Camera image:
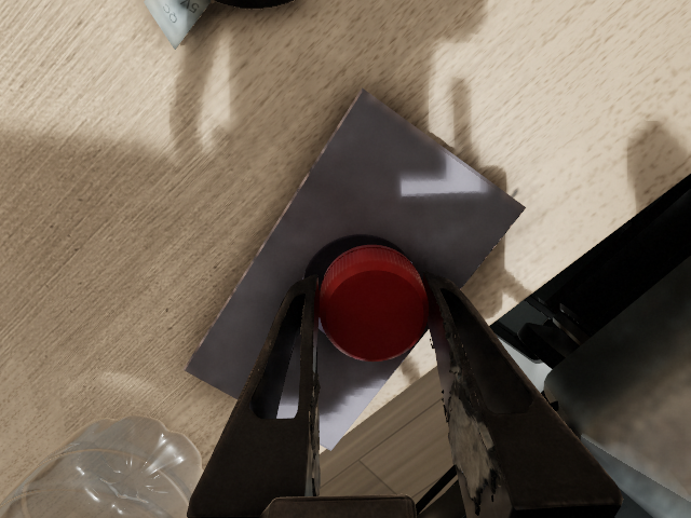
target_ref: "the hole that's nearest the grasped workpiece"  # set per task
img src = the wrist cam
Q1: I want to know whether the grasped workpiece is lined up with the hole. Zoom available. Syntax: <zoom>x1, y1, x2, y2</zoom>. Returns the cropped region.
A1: <zoom>240, 130, 480, 370</zoom>
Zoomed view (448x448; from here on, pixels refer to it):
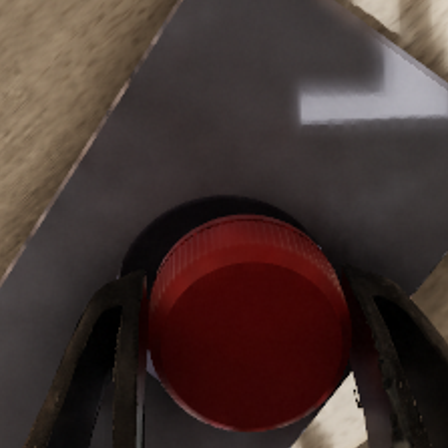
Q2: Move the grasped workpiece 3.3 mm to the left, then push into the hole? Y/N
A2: Yes. It's already straight, so go ahead.
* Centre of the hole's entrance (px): (224, 301)
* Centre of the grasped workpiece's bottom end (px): (244, 304)
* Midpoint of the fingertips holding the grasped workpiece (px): (245, 296)
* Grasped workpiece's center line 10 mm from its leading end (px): (248, 328)
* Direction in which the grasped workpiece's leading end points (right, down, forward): [0.00, -0.29, 0.96]
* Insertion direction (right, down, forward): [0.00, -0.29, 0.96]
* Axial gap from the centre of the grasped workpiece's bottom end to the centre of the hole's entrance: 1.5 mm
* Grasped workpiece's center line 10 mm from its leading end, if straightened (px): (248, 328)
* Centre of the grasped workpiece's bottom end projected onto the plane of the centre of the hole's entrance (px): (243, 300)
